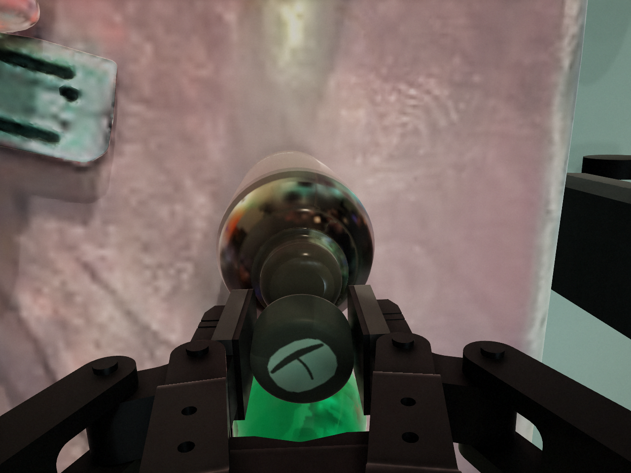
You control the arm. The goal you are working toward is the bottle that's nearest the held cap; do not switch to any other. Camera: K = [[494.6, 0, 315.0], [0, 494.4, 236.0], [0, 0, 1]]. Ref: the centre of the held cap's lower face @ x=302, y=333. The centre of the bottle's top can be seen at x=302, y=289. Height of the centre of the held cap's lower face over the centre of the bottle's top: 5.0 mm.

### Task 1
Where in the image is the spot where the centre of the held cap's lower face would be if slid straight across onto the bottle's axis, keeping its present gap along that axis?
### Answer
x=303, y=295

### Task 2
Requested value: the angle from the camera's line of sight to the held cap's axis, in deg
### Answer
34

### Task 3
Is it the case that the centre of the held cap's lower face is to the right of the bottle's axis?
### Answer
No

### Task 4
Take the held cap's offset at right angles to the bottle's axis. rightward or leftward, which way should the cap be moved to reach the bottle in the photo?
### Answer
rightward

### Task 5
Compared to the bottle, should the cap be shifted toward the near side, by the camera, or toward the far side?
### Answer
Toward the near side, 12.1 mm.

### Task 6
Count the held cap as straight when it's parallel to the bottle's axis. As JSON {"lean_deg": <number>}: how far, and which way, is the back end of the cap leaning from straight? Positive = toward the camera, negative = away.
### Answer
{"lean_deg": -8}

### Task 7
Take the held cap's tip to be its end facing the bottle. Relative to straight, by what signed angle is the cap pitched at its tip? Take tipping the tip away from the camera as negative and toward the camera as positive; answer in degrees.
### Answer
+8°

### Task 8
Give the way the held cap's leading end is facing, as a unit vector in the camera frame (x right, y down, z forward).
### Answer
[-0.03, -0.39, 0.92]

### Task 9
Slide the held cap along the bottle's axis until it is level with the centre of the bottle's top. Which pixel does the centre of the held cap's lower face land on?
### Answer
x=301, y=326
